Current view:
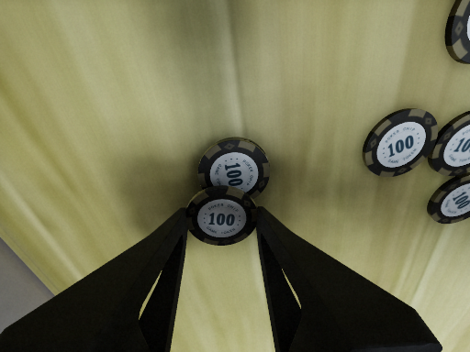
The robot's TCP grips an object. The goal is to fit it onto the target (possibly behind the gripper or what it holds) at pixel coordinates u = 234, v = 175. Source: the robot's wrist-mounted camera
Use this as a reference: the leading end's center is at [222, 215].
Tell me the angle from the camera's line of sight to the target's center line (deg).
27 degrees
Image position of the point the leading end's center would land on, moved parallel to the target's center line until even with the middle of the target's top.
[222, 207]
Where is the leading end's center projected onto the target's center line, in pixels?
[235, 182]
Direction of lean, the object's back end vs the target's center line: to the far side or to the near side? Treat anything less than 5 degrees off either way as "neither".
neither
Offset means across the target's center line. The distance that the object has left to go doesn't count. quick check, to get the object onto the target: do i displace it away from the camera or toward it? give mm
toward the camera, 21 mm
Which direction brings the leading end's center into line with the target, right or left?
right
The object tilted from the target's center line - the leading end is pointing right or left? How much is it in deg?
0 degrees
